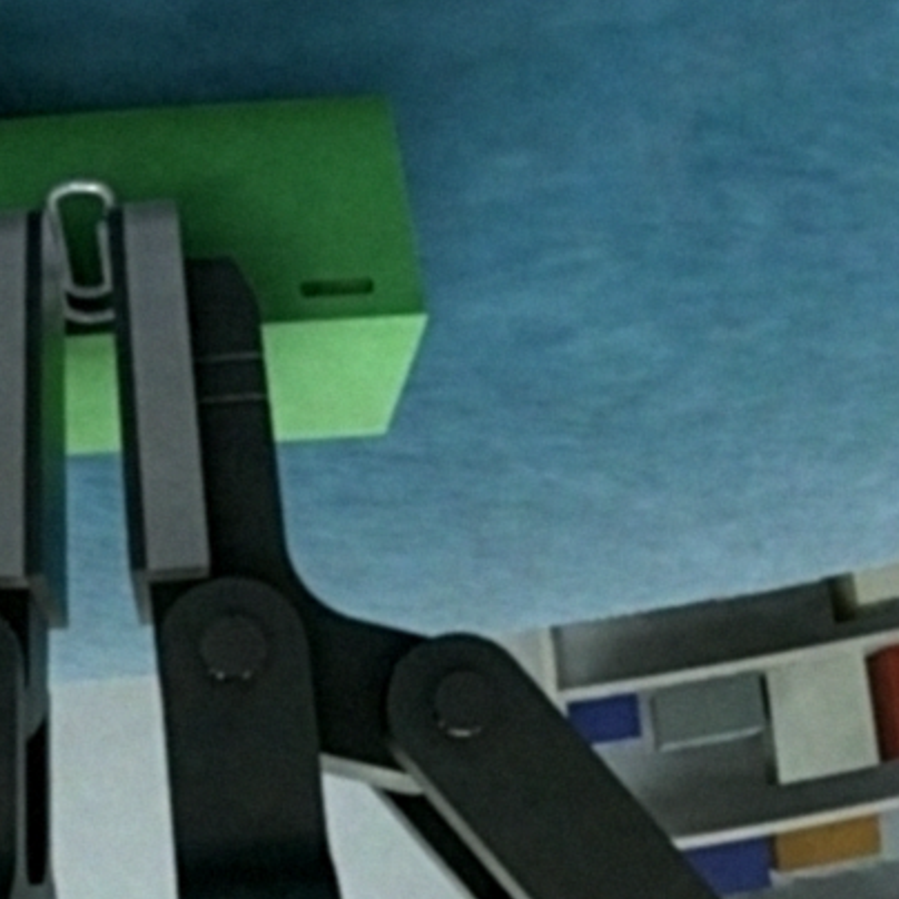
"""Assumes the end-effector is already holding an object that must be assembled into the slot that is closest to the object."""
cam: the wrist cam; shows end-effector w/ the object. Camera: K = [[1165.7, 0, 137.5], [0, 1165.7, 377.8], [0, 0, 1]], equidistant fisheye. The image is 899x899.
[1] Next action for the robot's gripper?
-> Shift the object 2.2 mm away from the camera. Then guide it straight in.
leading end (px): (94, 319)
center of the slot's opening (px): (90, 303)
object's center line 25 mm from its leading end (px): (75, 204)
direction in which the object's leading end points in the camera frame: [0.04, 0.40, 0.92]
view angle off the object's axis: 27 degrees
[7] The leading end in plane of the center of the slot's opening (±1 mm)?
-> yes
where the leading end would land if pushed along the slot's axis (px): (94, 319)
